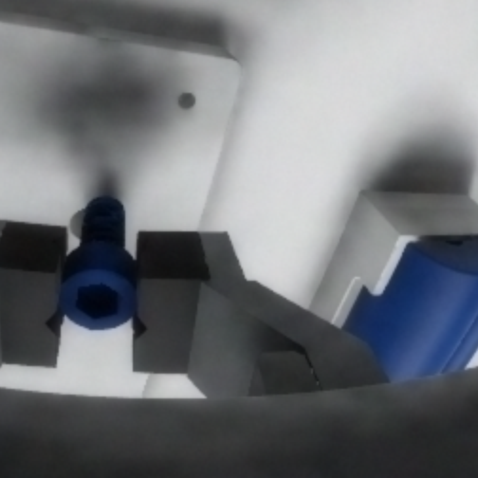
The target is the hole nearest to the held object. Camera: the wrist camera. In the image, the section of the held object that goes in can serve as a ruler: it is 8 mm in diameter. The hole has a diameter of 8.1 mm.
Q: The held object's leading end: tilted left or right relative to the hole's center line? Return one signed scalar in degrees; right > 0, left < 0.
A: 6
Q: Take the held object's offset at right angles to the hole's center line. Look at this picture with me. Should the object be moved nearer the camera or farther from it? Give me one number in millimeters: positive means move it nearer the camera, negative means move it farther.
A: -4.6 mm
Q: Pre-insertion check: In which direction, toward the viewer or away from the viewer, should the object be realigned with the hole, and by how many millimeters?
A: Away from the viewer, 4.6 mm
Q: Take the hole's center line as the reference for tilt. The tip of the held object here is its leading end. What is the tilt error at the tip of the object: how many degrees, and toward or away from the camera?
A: 4° away from the camera
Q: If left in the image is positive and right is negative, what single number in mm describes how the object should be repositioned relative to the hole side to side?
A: +3.4 mm
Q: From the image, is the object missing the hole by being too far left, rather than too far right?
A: No
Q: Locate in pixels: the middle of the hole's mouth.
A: (89, 224)
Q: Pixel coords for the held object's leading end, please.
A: (104, 212)
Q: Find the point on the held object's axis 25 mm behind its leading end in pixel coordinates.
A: (99, 288)
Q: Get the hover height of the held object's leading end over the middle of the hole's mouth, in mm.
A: 2.8 mm
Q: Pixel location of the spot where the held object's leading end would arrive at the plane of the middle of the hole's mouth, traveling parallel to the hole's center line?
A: (103, 204)
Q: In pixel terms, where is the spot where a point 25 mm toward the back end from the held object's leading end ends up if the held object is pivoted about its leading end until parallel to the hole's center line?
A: (118, 296)
